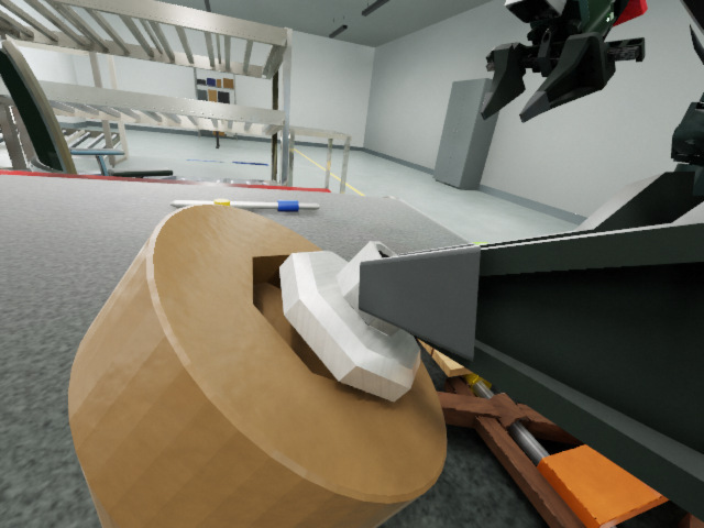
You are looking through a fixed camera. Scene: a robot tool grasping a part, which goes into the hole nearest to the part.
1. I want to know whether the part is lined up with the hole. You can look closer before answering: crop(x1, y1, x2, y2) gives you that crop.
crop(150, 158, 520, 528)
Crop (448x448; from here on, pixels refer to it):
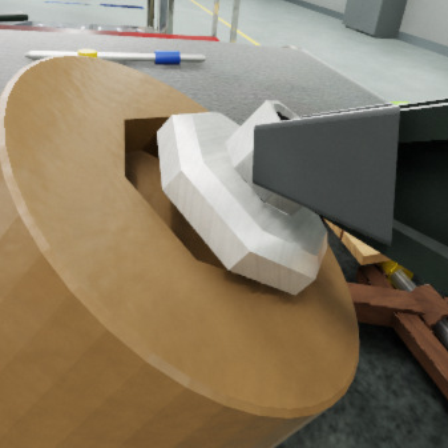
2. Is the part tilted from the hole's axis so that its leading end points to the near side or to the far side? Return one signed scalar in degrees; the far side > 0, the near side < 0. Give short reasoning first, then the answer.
If it were straight, the part would be seen about 66° from end-on
It's seen about 66° from end-on
Its tail end leans 66 - 66 = 0°
Answer: 0
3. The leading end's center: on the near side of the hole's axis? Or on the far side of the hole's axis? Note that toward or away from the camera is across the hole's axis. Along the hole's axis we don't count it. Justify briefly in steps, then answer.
Leading end at [236, 200], hole at [213, 188]
Gap along the axis ≈ 3.3 mm
Pushed straight in, it lands at [228, 209]
Its miss has a component of 4.0 px to the near side
Scale that way ≈ 1.78 px/mm
Offset = 4.0 / 1.78 = 2.2 mm
Answer: near side
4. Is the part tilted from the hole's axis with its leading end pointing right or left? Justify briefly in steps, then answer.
Leading end at [236, 200]
10 mm back along its center line: [265, 172]
If it were straight, that would be at [264, 171]
The difference has a component of 1.3 px right
At about 4.32 px/mm, that's 1.3 / 4.32 = 0.3 mm
Its tail end leans asin(0.3 / 10) = 2° that way, so its leading end points left
Answer: left
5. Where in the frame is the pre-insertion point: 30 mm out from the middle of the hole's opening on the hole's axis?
[296, 101]
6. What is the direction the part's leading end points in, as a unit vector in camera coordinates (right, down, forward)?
[-0.67, 0.68, 0.28]
